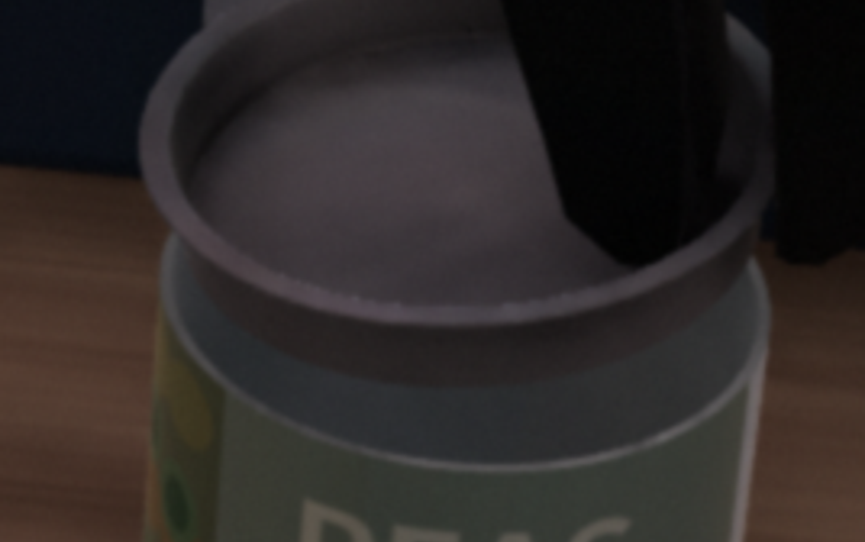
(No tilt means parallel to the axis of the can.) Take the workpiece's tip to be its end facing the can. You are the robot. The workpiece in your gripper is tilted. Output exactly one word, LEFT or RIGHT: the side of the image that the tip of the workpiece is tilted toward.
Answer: RIGHT

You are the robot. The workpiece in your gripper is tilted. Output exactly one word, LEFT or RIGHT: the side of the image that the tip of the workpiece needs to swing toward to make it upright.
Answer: LEFT

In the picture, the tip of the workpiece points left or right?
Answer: right

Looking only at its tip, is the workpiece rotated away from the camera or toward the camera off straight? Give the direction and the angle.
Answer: Away from the camera, 2°

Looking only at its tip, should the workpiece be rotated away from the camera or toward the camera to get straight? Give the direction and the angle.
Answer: Toward the camera, 2°

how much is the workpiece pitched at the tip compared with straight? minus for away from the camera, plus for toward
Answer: -2°
